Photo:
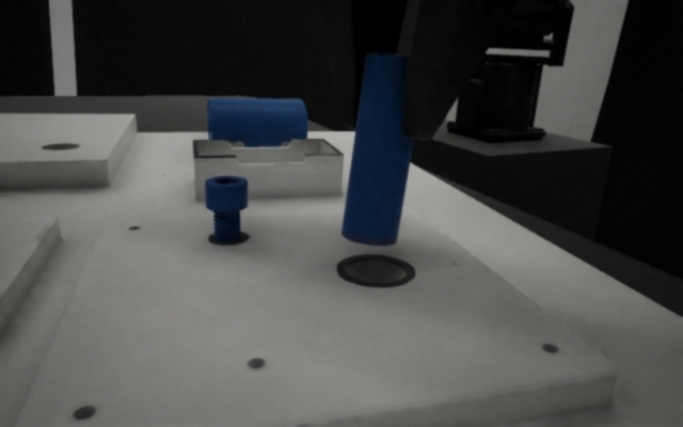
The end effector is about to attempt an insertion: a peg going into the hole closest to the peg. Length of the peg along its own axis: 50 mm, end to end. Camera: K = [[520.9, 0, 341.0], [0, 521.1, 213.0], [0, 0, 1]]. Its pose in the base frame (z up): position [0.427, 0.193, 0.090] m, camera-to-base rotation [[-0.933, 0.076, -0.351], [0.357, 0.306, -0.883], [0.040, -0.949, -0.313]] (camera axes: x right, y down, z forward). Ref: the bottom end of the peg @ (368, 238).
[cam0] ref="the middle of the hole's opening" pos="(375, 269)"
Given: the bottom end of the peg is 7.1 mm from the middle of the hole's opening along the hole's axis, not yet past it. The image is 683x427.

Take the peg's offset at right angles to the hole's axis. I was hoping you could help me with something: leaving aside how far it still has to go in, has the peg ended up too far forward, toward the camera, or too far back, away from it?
back
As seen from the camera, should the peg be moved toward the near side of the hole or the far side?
near
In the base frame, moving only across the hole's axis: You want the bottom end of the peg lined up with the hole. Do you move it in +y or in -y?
+y
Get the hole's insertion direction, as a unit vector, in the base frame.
[0.00, 0.00, -1.00]
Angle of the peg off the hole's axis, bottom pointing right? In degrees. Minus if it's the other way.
-5
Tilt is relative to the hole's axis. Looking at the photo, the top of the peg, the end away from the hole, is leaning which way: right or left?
right
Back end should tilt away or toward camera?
toward
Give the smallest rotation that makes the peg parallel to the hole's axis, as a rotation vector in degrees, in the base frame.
[-5, 8, 0]
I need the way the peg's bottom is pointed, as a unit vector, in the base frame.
[0.13, 0.09, -0.99]
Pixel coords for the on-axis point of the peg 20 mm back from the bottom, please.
(379, 168)
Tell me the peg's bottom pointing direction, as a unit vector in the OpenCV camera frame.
[-0.13, 0.97, 0.19]
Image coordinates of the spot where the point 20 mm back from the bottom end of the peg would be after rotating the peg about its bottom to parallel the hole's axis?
(373, 169)
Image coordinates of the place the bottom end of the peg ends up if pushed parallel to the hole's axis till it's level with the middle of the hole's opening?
(367, 261)
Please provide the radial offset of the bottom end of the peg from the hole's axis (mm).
6
